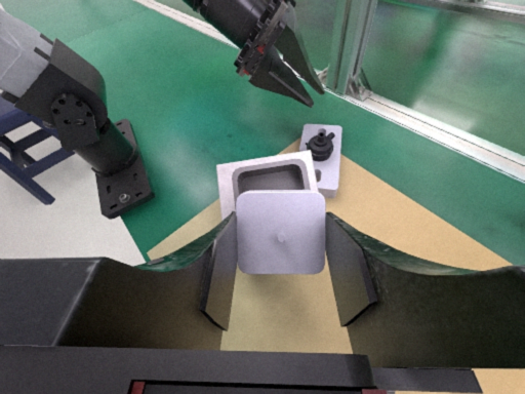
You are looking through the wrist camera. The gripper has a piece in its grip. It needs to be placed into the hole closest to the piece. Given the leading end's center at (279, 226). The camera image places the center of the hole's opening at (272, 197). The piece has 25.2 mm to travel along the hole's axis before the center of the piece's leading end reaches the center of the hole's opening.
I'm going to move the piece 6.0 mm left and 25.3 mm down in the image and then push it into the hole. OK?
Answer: Not yet. That move goes the wrong way. Swing the piece's tail end 2.5° left and 14.7° up in the image, pivoting on its leading end. Twist it 7.8° counterclockwise, as seen from its tail end. Move the piece 6.0 mm left and 25.3 mm up in the image. Then guide it straight in.
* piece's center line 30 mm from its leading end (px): (281, 237)
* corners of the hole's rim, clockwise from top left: (236, 172), (300, 162), (310, 224), (243, 233)
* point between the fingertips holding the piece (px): (279, 210)
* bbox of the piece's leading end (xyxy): [240, 189, 318, 262]
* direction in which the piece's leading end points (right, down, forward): [0.04, -0.08, 1.00]
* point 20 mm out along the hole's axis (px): (271, 193)
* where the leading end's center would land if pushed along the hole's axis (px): (279, 227)
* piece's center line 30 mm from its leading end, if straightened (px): (278, 224)
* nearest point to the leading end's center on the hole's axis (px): (270, 191)
